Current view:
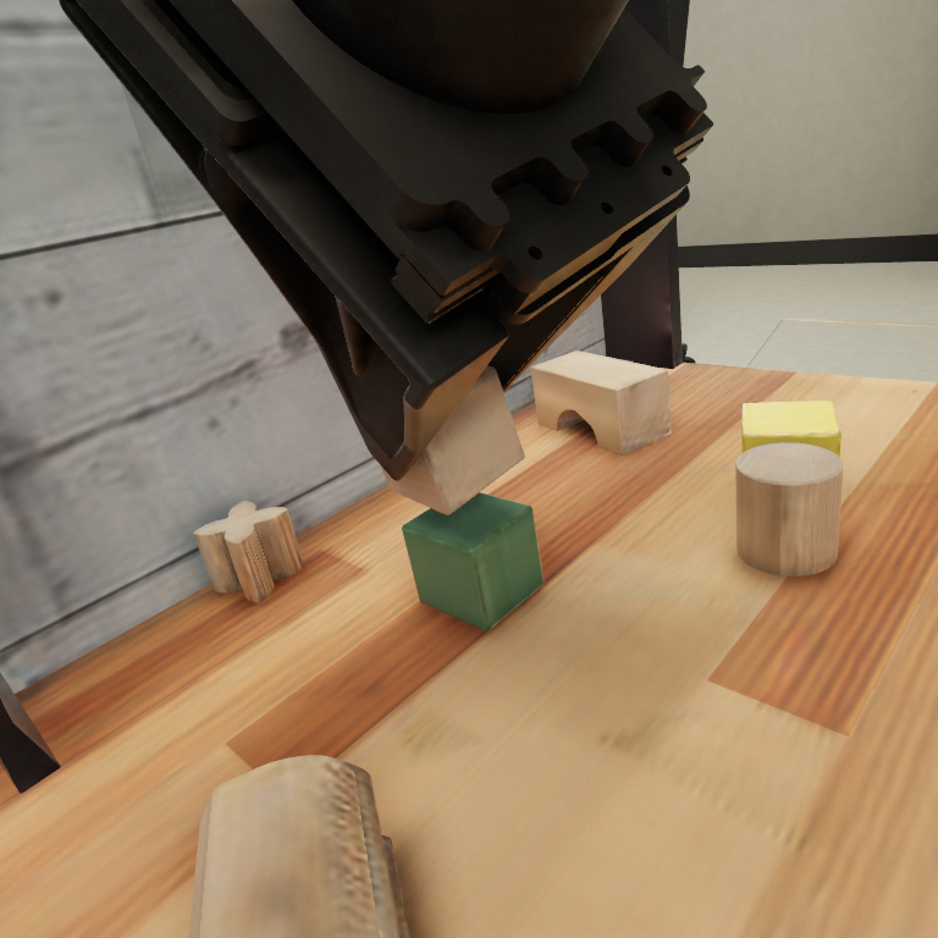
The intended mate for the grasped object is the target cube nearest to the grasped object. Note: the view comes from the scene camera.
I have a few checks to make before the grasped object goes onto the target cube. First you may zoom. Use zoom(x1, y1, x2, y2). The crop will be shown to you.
zoom(370, 310, 620, 560)
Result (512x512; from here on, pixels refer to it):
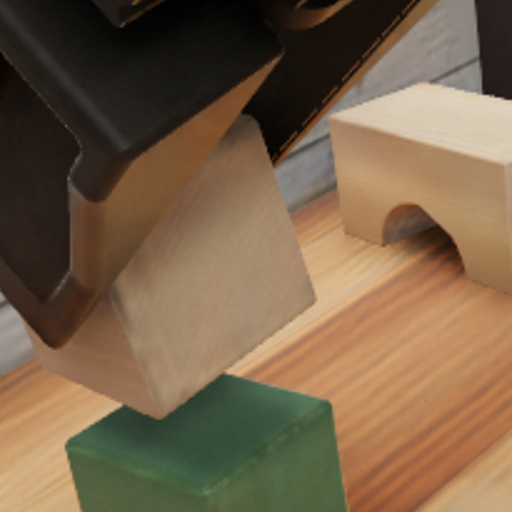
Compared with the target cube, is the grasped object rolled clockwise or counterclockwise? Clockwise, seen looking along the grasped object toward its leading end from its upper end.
clockwise
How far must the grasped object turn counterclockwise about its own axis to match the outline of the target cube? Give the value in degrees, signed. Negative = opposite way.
+7.7
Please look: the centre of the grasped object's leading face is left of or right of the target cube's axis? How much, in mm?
0 mm
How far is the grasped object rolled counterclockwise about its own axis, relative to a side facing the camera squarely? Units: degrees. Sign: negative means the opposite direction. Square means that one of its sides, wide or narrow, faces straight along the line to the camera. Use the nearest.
+29.4
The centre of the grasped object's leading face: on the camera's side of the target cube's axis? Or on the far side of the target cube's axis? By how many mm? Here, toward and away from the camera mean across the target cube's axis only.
0 mm
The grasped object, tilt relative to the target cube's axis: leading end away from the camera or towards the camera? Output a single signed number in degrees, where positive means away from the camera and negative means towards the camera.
+4.8
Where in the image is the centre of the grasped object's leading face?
(178, 338)
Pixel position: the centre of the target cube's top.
(196, 419)
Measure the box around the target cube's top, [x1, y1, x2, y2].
[58, 358, 336, 491]
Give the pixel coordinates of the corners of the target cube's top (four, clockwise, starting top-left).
(58, 440), (190, 358), (336, 397), (204, 491)
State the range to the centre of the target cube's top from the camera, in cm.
20.6 cm
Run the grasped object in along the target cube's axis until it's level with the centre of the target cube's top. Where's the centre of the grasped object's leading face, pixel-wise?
(194, 418)
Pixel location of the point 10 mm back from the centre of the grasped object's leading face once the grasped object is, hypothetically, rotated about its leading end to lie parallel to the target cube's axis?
(165, 274)
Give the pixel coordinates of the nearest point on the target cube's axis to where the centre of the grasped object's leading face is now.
(180, 338)
